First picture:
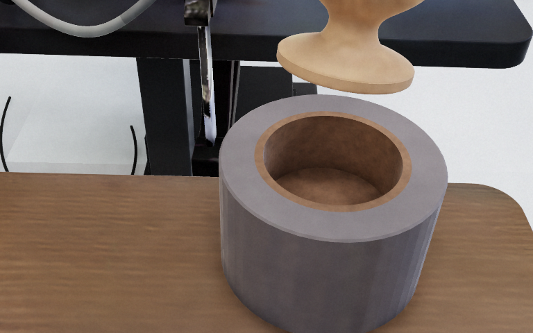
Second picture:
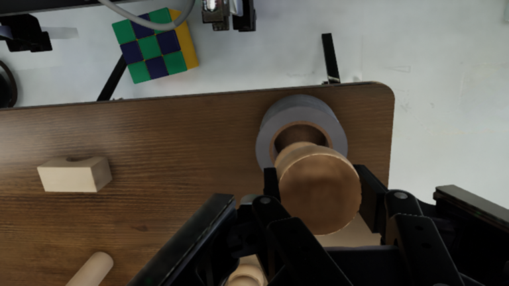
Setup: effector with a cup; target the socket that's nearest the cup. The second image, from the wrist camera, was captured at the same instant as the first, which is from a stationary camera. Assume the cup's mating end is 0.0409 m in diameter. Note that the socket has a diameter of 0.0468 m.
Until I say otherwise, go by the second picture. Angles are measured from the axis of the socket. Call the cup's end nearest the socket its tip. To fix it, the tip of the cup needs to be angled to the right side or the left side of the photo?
It needs to be angled to the right side.
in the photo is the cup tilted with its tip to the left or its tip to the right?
left
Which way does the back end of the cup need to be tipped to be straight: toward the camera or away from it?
The back end needs to be tipped away from the camera.
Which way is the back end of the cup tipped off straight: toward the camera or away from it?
The back end is tipped toward the camera.
